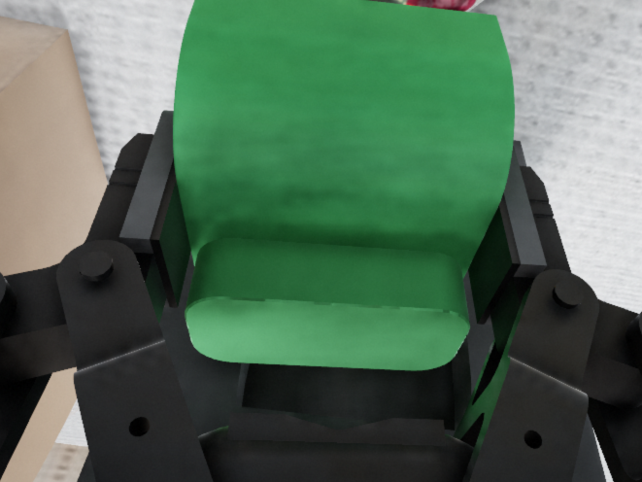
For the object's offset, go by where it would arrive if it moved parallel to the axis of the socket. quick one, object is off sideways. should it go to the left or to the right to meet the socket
to the right
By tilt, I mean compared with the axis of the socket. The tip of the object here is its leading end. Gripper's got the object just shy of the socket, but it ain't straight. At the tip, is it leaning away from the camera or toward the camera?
Away
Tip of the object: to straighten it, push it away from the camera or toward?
Toward
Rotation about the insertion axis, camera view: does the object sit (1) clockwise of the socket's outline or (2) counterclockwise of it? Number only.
2
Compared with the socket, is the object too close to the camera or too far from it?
Too far
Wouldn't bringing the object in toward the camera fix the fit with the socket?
Yes
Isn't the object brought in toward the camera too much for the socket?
No
